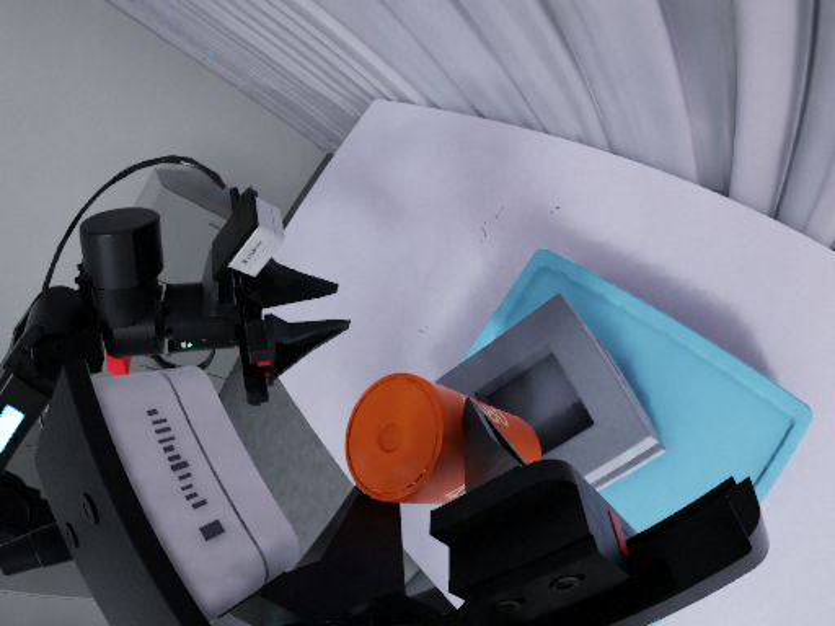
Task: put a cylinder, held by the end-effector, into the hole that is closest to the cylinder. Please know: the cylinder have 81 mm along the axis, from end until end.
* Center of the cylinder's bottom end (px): [498, 459]
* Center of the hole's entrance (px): [530, 407]
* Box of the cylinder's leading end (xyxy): [459, 414, 542, 505]
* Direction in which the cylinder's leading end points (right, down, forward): [0.62, 0.37, 0.69]
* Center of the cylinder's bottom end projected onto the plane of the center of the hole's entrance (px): [507, 459]
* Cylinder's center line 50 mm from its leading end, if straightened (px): [446, 457]

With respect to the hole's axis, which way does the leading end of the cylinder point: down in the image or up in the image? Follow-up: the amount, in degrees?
Down, 4°

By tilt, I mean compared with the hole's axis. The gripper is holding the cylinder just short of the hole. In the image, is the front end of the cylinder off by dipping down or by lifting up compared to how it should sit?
down

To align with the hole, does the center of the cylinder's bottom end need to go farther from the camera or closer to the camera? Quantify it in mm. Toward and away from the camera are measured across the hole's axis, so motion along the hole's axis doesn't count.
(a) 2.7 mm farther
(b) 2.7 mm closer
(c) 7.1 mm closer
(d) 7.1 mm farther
c

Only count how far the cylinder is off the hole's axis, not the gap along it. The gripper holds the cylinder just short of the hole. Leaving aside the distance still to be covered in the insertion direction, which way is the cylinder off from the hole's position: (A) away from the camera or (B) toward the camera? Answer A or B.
A

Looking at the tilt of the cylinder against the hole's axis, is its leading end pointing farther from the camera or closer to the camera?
Closer

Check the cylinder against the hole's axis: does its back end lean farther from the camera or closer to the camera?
Farther

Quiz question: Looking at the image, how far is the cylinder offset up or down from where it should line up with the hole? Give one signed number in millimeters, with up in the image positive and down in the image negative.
-28.7 mm

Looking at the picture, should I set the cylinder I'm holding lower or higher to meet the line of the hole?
higher
